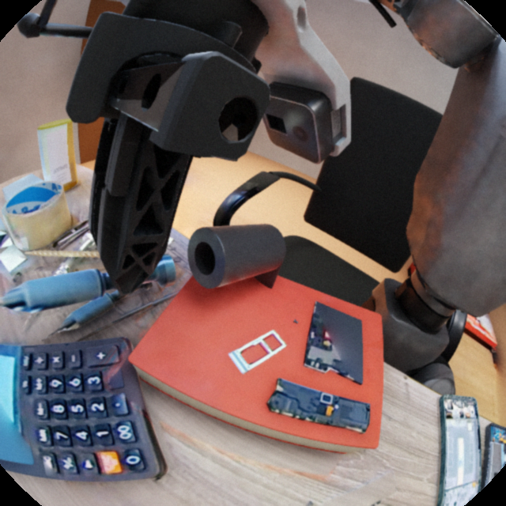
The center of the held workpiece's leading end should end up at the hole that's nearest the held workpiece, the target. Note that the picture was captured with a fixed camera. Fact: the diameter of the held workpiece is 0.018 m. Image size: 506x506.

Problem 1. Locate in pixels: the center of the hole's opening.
(204, 258)
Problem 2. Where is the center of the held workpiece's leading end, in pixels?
(168, 269)
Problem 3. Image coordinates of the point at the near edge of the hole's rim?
(214, 256)
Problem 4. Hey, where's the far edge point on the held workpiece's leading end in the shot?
(162, 270)
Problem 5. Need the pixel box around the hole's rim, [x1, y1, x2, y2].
[194, 241, 215, 275]
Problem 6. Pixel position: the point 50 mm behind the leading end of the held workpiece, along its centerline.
(77, 287)
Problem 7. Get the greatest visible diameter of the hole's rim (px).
34 px
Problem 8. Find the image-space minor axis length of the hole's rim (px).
20 px
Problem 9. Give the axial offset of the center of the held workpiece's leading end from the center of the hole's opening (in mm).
17.9 mm
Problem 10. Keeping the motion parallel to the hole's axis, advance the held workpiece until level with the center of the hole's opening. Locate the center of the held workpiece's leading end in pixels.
(195, 264)
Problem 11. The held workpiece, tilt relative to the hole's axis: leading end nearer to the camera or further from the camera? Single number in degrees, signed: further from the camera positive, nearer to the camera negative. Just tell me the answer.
-3
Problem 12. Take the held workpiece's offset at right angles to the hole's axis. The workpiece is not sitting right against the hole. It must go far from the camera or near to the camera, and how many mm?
Near to the camera, by 9.8 mm.
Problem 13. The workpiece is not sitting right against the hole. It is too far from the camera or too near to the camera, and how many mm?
Too far from the camera, by 9.8 mm.
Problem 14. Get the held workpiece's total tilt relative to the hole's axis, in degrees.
3 deg
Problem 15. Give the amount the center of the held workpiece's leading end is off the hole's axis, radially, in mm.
10.0 mm
